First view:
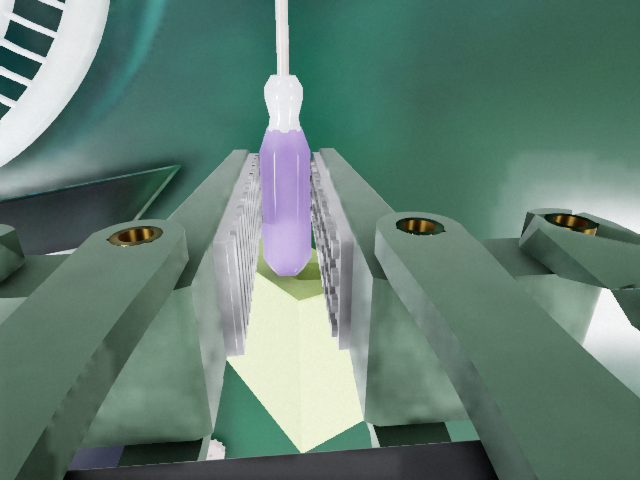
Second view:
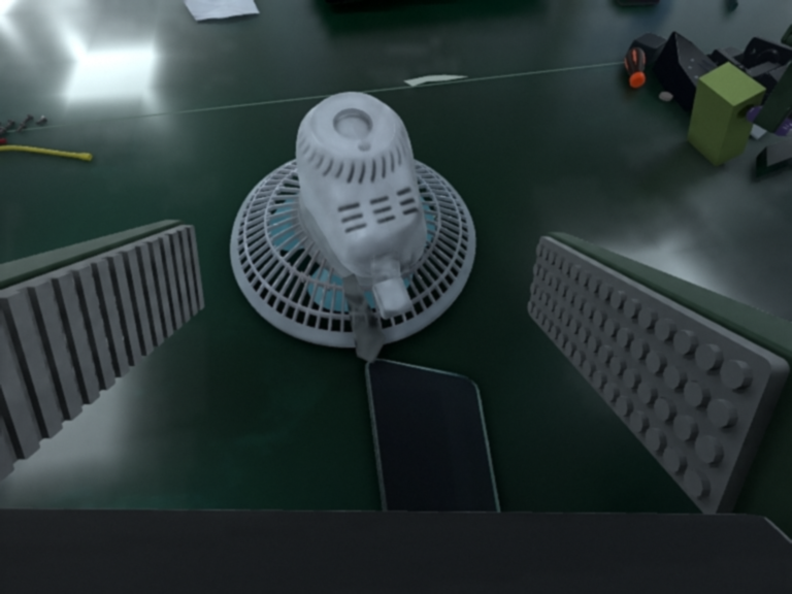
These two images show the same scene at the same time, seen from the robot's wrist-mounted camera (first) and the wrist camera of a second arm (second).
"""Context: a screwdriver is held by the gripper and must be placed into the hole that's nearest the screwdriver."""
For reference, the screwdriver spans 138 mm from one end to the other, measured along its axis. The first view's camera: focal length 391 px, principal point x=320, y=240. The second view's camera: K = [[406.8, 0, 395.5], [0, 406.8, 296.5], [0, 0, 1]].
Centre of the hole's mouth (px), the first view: x=310, y=270
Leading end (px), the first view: x=287, y=268
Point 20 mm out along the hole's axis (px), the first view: x=309, y=214
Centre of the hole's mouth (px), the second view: x=744, y=111
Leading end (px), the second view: x=751, y=111
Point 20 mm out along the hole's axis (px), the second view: x=758, y=122
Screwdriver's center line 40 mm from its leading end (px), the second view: x=784, y=128
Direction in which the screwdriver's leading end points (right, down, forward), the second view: [-0.26, -0.71, 0.66]
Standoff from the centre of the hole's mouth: 0.9 mm
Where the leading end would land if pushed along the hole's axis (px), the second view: x=750, y=111
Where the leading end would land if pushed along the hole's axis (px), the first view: x=287, y=271
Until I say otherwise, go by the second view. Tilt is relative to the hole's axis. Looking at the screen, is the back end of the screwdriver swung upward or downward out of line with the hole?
upward
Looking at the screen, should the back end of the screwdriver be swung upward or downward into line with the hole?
downward
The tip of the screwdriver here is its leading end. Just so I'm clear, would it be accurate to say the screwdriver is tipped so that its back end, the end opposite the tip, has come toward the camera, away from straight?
Yes
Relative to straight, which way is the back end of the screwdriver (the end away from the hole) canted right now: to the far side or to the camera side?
Camera side
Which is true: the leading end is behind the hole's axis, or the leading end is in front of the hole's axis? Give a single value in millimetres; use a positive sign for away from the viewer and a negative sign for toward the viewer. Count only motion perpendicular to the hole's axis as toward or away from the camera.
7.2
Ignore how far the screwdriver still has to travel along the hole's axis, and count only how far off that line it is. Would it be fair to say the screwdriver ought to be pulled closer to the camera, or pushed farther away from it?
pulled
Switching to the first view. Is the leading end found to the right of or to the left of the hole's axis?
Left
